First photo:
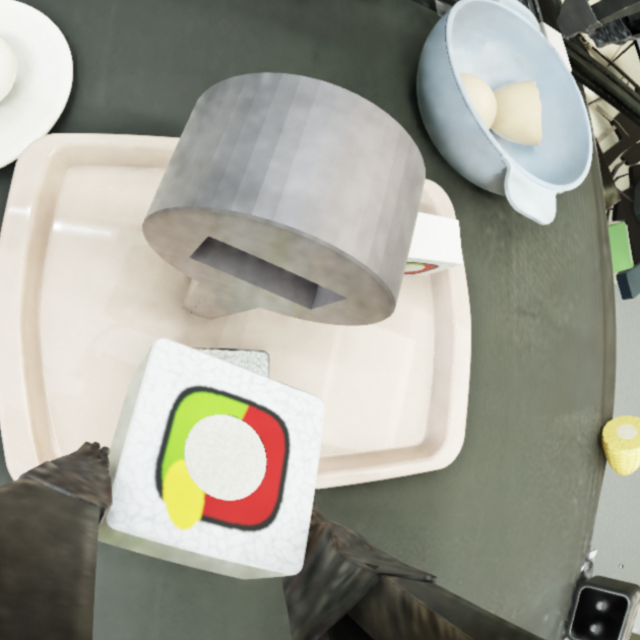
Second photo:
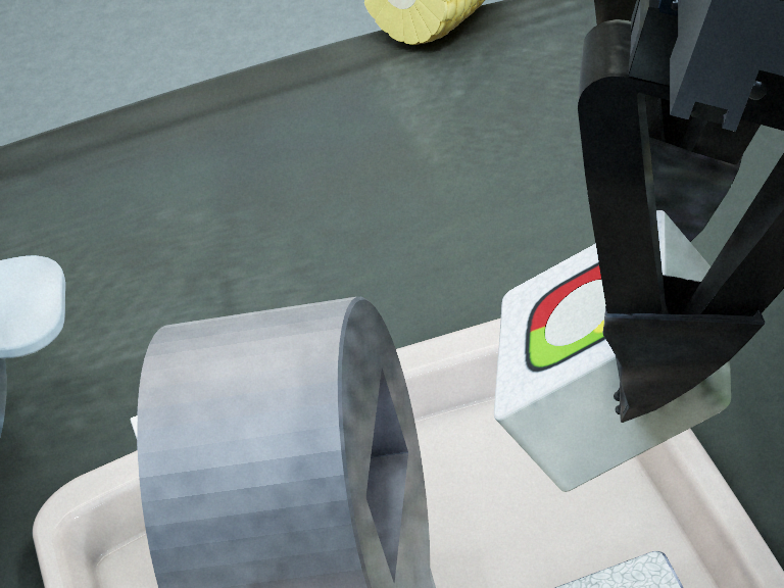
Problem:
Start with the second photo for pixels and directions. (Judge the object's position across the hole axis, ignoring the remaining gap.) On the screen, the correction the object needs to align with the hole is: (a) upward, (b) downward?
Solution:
(b) downward
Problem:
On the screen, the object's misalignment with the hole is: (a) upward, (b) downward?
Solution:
(a) upward
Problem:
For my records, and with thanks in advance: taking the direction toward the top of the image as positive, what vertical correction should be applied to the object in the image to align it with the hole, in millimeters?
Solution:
-11 mm
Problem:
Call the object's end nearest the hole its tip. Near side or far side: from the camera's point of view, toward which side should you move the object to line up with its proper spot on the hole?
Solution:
Far side
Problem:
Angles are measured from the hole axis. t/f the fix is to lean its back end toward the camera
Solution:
false
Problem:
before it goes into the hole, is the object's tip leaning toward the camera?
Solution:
no
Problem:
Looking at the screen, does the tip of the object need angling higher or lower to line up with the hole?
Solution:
Higher
